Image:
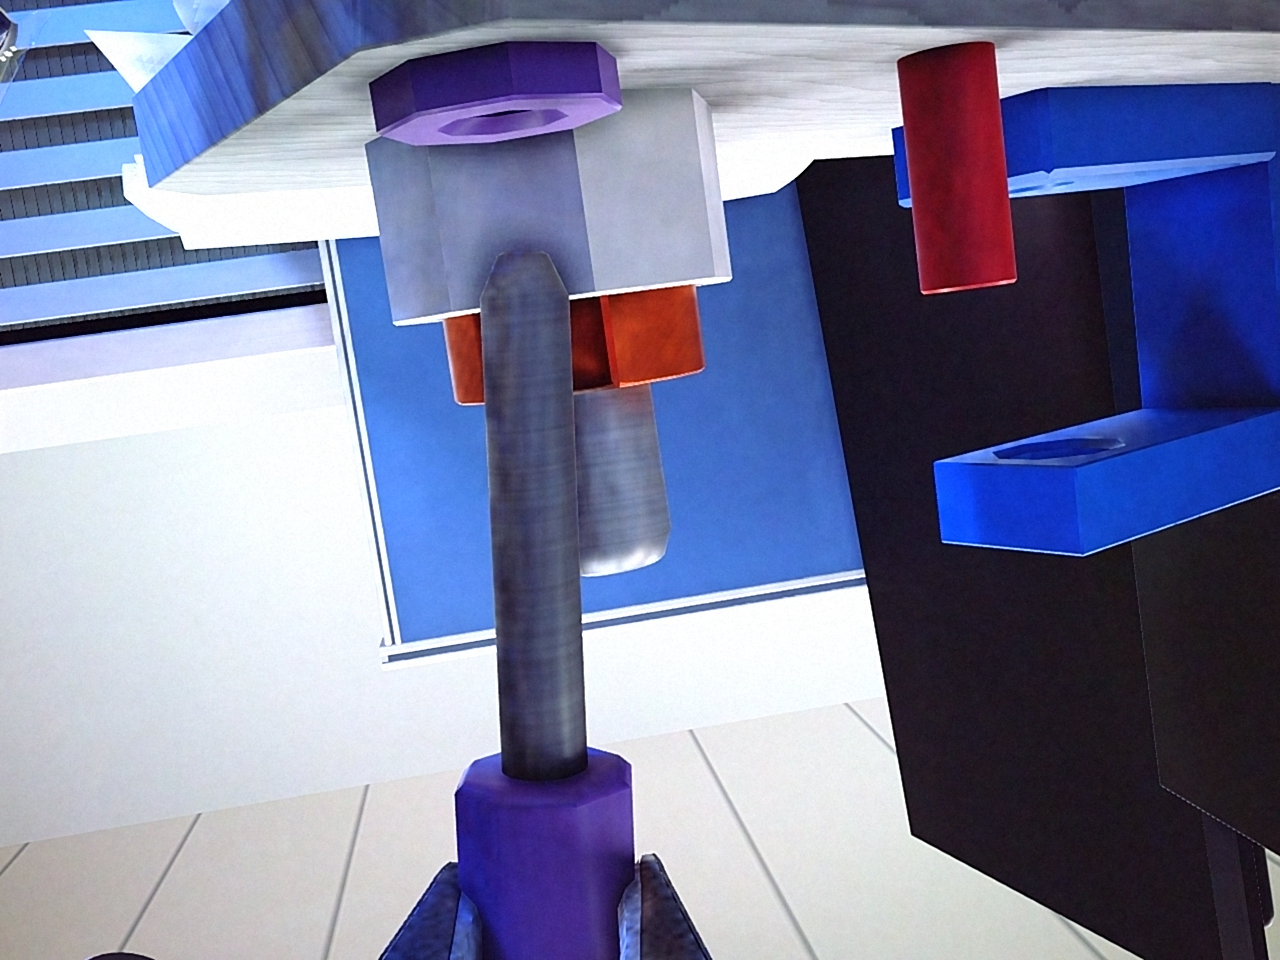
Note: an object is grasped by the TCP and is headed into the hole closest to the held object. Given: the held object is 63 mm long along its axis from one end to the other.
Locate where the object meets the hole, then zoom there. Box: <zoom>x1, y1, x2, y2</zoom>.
<zoom>310, 30, 930, 650</zoom>
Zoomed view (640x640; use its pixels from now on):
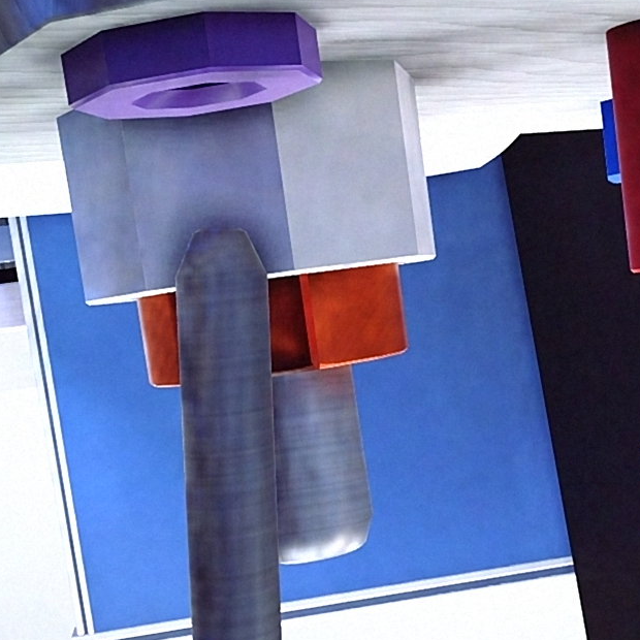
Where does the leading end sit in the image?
(219, 229)
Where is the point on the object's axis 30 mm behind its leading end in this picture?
(236, 619)
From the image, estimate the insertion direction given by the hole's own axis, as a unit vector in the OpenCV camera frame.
[-0.13, -0.98, -0.13]
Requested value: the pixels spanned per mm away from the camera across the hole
2.1
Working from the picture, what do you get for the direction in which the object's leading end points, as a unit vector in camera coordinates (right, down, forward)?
[-0.04, -1.00, -0.09]
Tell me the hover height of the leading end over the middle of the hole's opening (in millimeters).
10 mm
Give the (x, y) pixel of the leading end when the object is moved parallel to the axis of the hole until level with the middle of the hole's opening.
(199, 92)
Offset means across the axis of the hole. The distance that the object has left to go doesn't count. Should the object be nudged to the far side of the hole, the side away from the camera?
Yes
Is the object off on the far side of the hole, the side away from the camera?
No
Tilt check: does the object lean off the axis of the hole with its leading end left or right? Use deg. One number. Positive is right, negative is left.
6
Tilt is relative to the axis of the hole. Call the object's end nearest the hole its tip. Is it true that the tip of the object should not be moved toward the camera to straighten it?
No
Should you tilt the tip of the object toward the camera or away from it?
toward
